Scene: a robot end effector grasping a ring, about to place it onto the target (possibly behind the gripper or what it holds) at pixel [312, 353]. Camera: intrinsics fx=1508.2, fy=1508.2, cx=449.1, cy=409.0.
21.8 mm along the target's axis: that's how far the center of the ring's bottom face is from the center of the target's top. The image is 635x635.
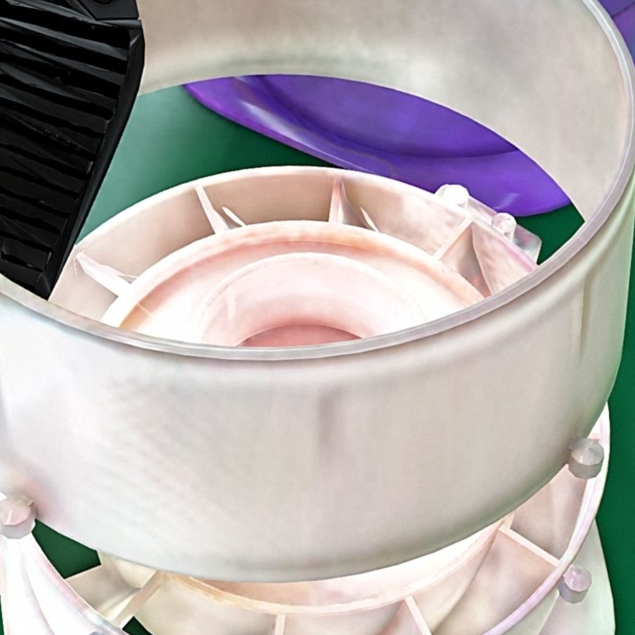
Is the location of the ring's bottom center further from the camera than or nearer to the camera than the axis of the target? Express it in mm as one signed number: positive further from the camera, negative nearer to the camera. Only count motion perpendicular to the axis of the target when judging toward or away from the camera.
-0.7
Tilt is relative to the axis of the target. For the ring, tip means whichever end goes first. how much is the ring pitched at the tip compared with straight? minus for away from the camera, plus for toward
+7°
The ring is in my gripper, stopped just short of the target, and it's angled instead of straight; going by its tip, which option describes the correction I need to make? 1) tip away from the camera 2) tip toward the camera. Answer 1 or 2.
1
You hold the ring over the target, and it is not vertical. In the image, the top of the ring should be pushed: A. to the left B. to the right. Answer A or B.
B
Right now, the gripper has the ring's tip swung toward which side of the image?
Right
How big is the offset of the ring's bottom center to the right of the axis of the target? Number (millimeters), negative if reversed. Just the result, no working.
-6.7
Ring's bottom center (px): [280, 289]
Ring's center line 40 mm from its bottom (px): [274, 121]
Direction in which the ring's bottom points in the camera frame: [-0.07, 0.62, 0.78]
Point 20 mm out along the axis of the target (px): [316, 294]
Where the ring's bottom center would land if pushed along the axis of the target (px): [277, 354]
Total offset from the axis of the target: 6.8 mm
